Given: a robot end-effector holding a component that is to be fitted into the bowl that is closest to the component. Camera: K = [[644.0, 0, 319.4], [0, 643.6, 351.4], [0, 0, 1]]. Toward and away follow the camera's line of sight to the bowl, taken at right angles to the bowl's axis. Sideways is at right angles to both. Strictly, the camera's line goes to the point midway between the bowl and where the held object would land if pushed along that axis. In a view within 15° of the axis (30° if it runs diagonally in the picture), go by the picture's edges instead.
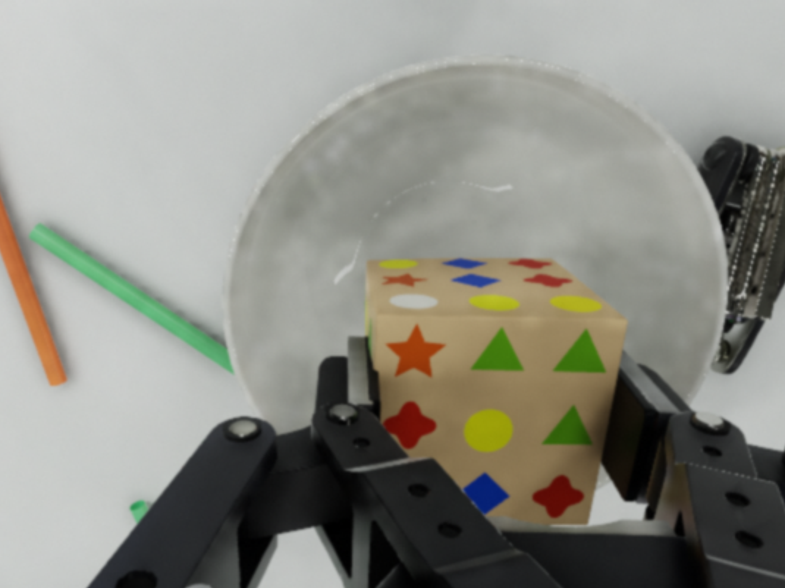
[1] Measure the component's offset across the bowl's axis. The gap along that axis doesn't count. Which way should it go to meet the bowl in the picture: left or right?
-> Right

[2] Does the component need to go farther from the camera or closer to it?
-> Closer to the camera, by 2.2 mm.

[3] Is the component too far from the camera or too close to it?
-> Too far from the camera, by 2.2 mm.

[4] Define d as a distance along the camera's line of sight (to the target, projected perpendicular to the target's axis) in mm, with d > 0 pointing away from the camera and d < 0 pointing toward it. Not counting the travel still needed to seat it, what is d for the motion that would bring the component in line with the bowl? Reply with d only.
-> -2.2
